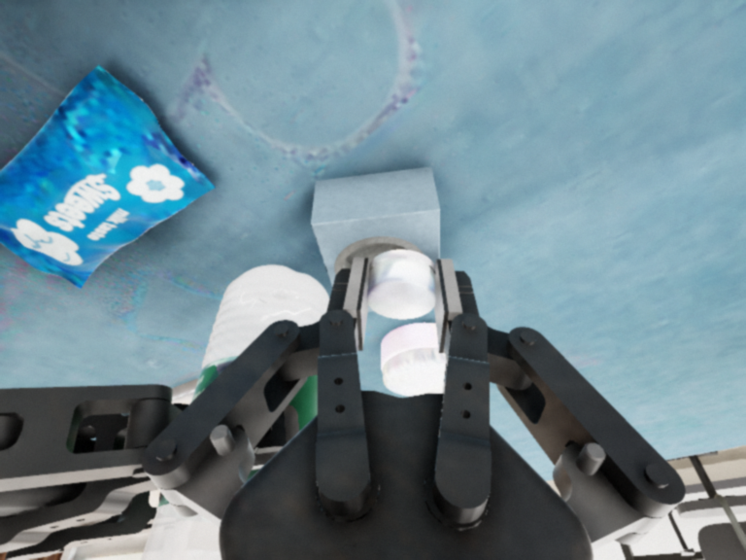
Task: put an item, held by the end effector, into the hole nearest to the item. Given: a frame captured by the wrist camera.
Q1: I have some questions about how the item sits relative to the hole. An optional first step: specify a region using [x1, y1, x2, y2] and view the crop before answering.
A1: [250, 160, 480, 390]
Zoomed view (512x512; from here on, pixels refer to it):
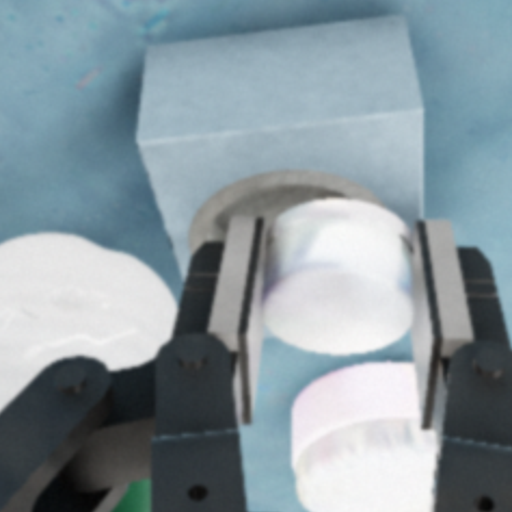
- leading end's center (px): (339, 241)
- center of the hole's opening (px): (291, 242)
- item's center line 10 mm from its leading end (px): (338, 280)
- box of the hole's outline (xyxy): [207, 184, 374, 292]
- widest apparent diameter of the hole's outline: 167 px
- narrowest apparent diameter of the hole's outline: 107 px
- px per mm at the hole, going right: 4.7
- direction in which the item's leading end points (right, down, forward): [0.07, -0.80, 0.60]
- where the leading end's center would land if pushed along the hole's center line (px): (338, 228)
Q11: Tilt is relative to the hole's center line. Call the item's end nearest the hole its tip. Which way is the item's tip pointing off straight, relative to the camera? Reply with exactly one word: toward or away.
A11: toward
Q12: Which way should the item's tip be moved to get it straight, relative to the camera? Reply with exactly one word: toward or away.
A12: away
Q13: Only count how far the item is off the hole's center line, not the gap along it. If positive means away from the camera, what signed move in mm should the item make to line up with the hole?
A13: +3 mm
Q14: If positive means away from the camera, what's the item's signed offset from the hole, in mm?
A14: -3 mm
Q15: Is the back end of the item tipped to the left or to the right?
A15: left
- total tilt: 5.9 degrees
